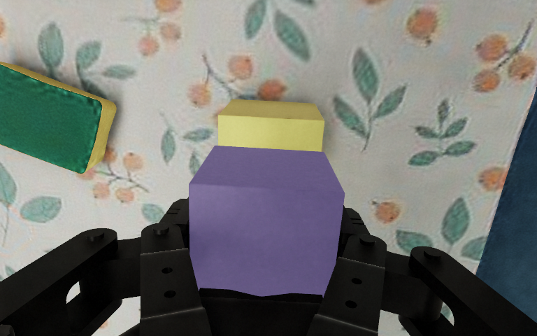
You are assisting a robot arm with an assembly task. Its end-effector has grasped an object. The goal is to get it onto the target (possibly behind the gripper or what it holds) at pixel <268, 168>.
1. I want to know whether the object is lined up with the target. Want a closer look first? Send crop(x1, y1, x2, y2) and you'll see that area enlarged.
crop(100, 20, 410, 330)
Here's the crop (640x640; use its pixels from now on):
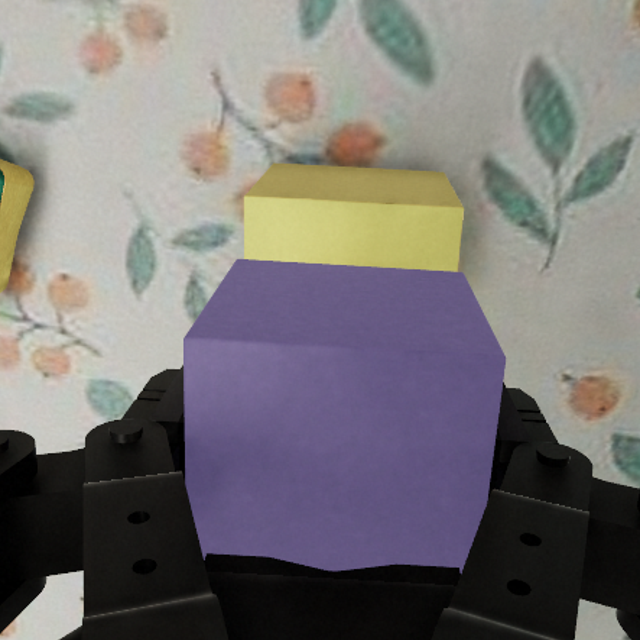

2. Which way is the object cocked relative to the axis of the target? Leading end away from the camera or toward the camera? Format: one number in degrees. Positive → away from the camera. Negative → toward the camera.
1.8

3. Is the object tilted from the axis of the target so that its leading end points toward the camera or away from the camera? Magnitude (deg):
Away, 1.8 deg

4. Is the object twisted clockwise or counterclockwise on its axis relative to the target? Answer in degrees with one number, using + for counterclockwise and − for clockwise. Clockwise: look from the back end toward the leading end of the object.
-0.5

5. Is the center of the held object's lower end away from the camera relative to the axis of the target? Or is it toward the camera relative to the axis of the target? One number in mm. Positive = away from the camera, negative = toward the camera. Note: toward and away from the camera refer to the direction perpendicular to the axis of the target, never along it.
-11

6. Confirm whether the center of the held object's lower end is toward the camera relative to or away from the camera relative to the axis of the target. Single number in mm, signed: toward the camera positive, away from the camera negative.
11

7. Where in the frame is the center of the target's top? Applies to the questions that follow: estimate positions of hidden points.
x=348, y=305

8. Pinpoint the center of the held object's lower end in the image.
x=343, y=370

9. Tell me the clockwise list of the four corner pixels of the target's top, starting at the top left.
x=242, y=194, x=465, y=206, x=444, y=406, x=243, y=394

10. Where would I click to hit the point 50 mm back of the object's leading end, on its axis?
x=336, y=489

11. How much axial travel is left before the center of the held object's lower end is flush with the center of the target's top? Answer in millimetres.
75 mm

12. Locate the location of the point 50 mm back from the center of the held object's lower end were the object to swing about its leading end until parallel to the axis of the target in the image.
x=331, y=497

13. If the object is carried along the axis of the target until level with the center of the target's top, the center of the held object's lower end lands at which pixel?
x=353, y=274
